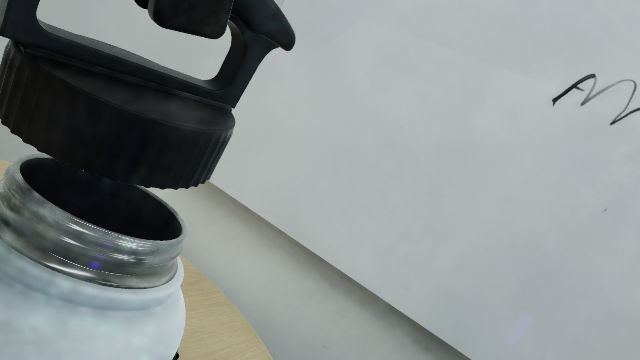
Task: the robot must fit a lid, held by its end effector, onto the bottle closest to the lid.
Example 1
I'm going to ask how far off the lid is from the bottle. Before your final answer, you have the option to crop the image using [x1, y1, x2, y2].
[0, 0, 340, 340]
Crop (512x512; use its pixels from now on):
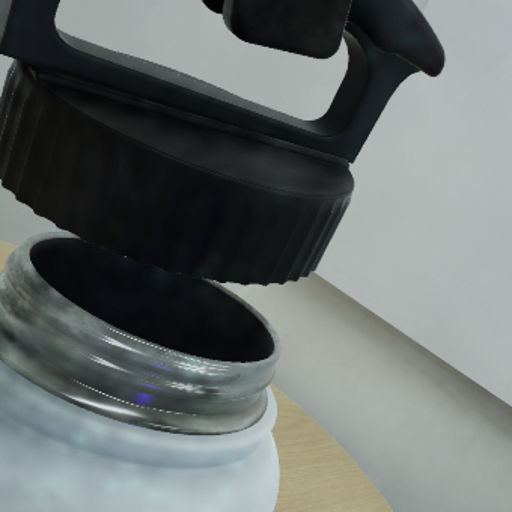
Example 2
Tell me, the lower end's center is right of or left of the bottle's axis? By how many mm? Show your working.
Lower end at (171, 203), bottle at (165, 295)
Gap along the axis ≈ 19.1 mm
Pushed straight on, it lands at (131, 279)
Its miss has a component of 36.9 px left
Scale that way ≈ 4.9 px/mm
Offset = 36.9 / 4.9 = 7.5 mm
Answer: Left, 7.5 mm
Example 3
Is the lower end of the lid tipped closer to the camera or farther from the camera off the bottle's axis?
Farther
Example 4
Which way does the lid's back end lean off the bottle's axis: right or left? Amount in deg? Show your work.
Lower end at (171, 203)
30 mm back along its center line: (220, 76)
If it were straight, that would be at (236, 82)
The difference has a component of 15.9 px left
At about 5.23 px/mm, that's 15.9 / 5.23 = 3.0 mm
Its back end leans asin(3.0 / 30) = 6° that way, so its lower end points right
Answer: Left, 6 degrees
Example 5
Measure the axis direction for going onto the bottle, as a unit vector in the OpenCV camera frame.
[-0.50, 0.86, 0.09]
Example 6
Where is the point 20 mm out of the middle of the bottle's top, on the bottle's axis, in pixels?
(206, 217)
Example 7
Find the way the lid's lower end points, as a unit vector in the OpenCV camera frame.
[-0.46, 0.84, 0.28]
